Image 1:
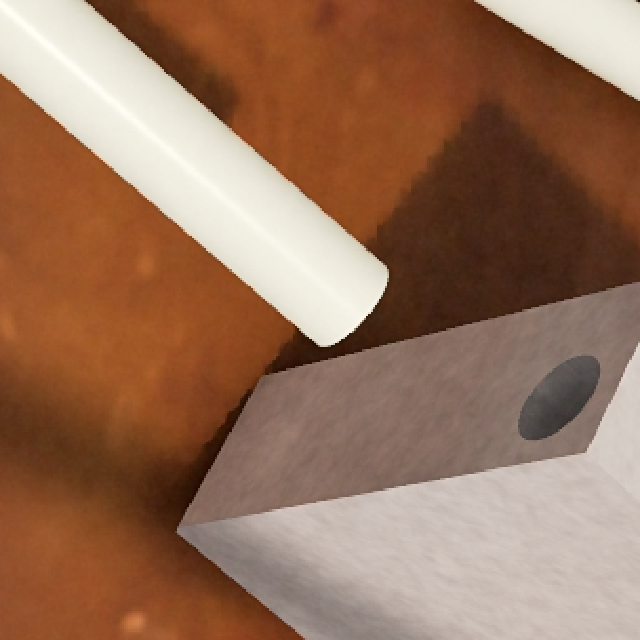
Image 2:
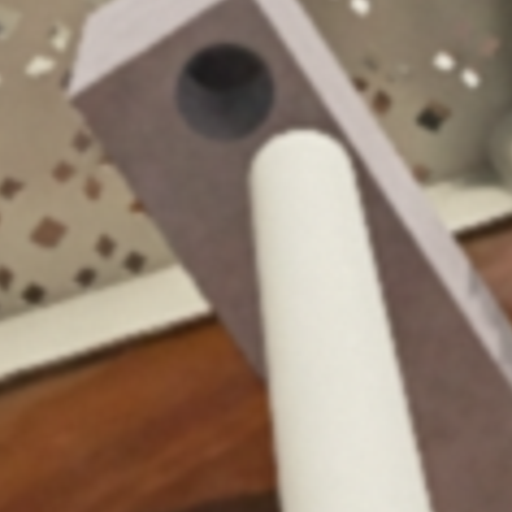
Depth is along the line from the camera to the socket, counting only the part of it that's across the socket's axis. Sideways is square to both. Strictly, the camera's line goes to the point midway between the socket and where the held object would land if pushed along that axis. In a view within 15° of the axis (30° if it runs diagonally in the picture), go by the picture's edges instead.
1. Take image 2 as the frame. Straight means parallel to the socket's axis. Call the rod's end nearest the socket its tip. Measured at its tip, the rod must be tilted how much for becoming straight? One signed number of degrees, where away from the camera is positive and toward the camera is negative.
+5°
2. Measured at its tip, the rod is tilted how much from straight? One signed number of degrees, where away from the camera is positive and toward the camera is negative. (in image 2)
-5°
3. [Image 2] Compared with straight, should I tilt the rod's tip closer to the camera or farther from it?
Farther from the camera.
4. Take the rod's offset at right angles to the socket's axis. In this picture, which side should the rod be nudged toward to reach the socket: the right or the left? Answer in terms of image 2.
It should be nudged toward the left.
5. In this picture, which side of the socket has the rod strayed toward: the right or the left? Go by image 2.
It has strayed toward the right.
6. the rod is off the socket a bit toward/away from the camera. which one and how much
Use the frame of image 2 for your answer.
away, 3 mm
